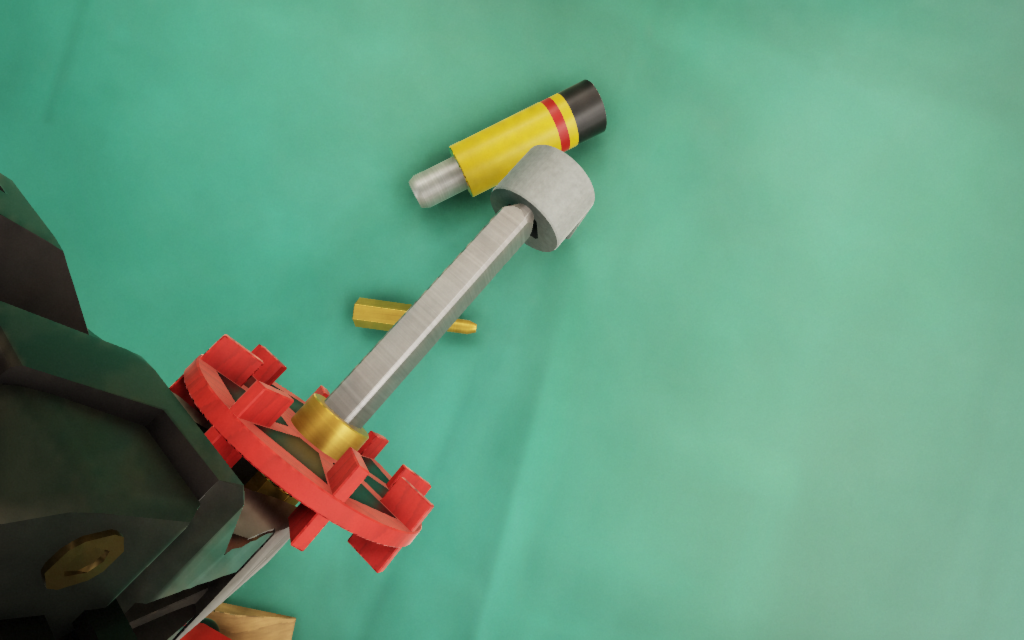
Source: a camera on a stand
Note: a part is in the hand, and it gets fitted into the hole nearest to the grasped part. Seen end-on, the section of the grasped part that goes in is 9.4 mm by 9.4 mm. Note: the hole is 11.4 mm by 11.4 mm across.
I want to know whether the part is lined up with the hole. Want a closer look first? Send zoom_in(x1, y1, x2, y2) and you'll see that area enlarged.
zoom_in(420, 150, 570, 300)
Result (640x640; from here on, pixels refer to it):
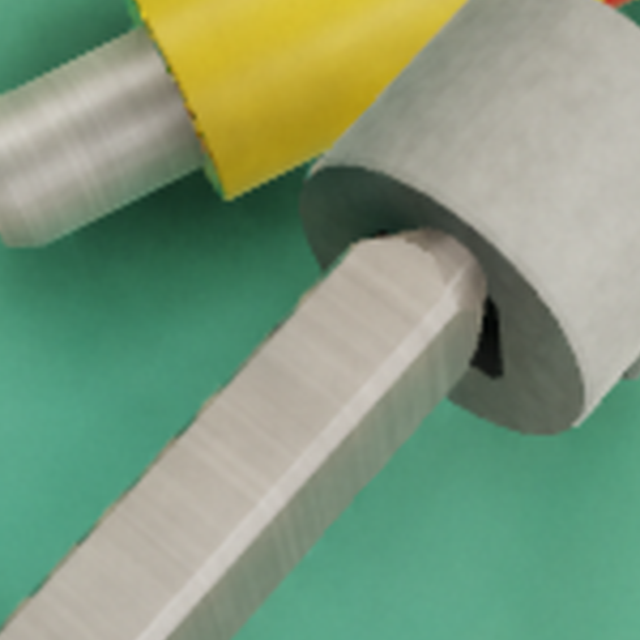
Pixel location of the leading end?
(452, 261)
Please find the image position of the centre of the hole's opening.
(439, 306)
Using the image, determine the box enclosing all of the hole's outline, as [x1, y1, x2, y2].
[371, 223, 504, 385]
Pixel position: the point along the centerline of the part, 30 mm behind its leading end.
(173, 571)
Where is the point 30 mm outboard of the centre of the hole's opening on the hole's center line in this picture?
(178, 602)
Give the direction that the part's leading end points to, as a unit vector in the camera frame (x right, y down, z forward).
[0.62, -0.74, 0.24]
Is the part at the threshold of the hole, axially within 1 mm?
Yes
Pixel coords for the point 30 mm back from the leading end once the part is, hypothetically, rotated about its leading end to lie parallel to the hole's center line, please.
(175, 573)
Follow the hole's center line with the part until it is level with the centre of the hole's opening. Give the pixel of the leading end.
(456, 256)
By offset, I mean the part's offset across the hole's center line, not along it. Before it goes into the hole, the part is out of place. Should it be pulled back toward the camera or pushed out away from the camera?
Pushed out
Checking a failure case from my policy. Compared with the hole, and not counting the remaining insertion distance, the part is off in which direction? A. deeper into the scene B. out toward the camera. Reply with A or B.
B
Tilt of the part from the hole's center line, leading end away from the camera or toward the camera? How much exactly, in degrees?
0 degrees
